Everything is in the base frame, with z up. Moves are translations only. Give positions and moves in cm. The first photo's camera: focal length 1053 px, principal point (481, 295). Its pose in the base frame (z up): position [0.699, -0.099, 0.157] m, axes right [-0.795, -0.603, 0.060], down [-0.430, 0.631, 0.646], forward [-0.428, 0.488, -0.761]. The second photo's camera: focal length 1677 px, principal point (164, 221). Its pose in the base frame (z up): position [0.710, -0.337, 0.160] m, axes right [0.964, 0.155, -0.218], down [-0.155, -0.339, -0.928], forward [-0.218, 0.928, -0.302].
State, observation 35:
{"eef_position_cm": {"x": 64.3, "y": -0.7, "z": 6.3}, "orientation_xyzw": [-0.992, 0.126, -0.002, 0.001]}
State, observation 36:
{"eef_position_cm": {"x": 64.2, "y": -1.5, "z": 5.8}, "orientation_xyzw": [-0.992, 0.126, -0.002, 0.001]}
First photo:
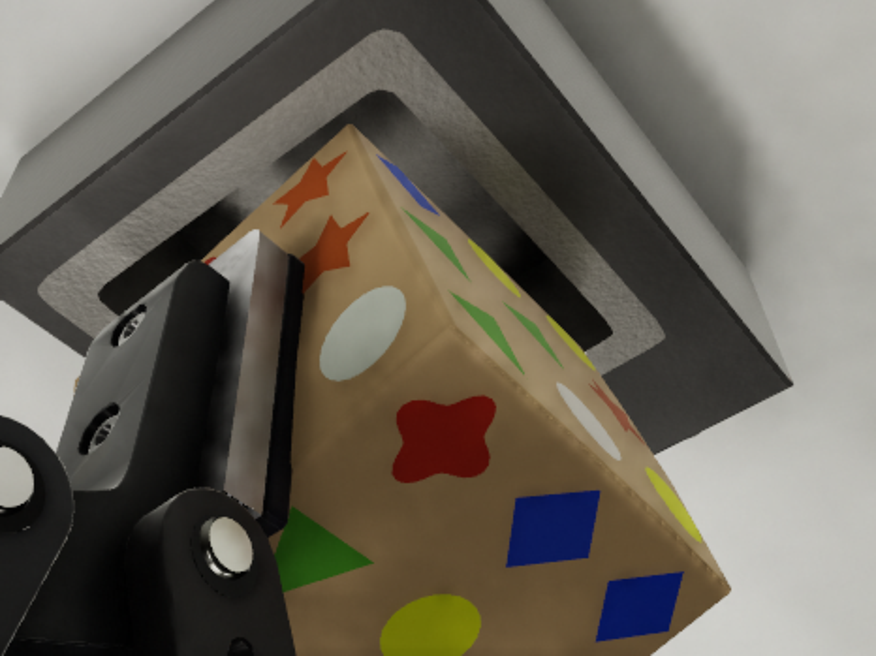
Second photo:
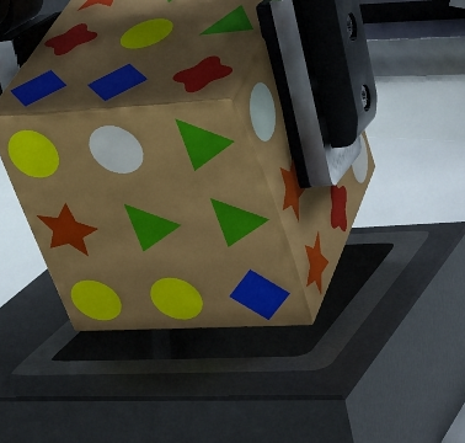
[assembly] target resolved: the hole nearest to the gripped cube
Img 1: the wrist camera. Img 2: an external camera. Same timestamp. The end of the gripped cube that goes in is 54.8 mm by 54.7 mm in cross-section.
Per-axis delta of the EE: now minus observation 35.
{"x": -0.1, "y": -0.8, "z": -0.5}
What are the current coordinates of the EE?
{"x": 64.2, "y": -1.5, "z": 5.8}
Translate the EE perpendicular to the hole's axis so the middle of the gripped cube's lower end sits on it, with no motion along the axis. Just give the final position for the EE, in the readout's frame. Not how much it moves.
{"x": 63.9, "y": -1.6, "z": 5.8}
